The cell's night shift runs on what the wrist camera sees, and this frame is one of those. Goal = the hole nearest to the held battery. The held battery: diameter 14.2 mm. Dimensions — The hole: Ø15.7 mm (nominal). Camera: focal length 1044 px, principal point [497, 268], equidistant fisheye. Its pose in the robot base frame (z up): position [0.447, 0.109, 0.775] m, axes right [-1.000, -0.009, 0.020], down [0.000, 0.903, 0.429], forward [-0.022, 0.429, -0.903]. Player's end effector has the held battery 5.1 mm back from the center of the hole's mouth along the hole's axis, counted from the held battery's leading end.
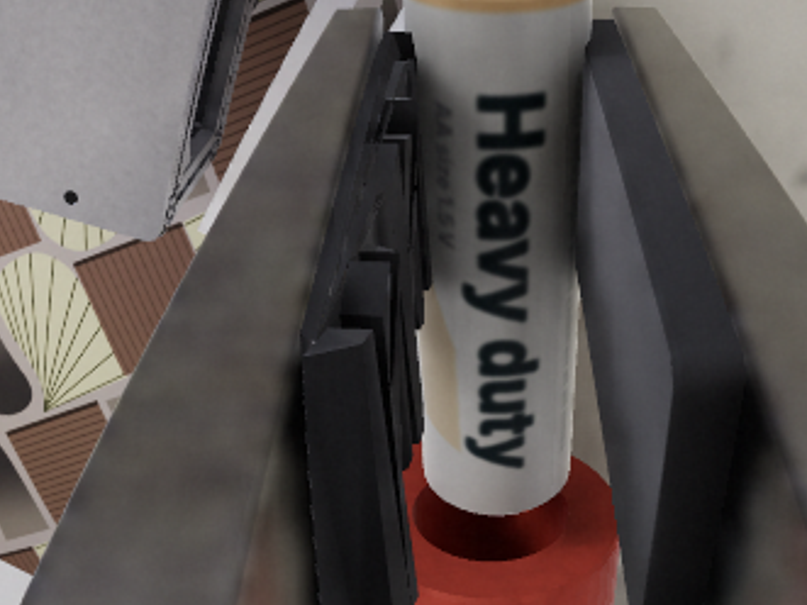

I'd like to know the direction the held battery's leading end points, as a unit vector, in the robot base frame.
[-0.01, 1.00, -0.09]
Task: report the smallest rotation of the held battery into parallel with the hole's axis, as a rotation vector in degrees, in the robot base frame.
[5, 0, -1]
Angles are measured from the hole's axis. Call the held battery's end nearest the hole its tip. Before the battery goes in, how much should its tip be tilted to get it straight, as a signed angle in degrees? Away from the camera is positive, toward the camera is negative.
-5°
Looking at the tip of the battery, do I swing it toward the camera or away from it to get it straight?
Toward
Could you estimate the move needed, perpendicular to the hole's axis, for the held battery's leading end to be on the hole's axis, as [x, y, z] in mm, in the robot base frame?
[0.5, 0.0, -0.2]
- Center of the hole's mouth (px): [490, 510]
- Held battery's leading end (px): [496, 470]
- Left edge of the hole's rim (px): [412, 509]
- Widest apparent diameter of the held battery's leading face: 145 px
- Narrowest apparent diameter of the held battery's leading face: 96 px
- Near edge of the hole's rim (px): [490, 562]
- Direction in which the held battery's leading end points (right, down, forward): [0.00, 0.86, 0.51]
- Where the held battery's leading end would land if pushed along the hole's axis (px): [496, 511]
